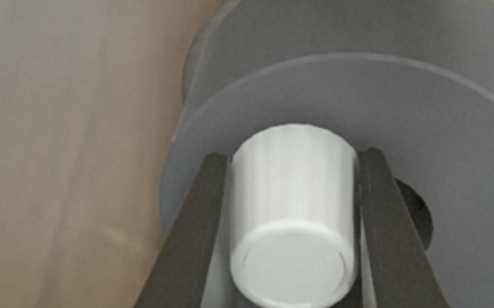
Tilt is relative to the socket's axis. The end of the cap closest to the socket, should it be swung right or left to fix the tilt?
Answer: It should be swung right.
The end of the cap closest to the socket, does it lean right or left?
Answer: It leans left.
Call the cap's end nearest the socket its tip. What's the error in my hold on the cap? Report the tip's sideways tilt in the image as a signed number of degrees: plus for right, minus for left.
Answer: -5°
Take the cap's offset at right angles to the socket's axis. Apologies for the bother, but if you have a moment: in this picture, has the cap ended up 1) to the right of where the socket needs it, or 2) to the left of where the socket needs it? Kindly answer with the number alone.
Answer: 2
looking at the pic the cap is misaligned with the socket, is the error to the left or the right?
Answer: to the left
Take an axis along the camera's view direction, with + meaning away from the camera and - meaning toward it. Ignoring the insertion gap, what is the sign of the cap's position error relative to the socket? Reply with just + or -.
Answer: -
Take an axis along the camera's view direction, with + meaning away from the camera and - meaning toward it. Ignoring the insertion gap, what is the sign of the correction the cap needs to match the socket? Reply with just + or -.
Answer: +
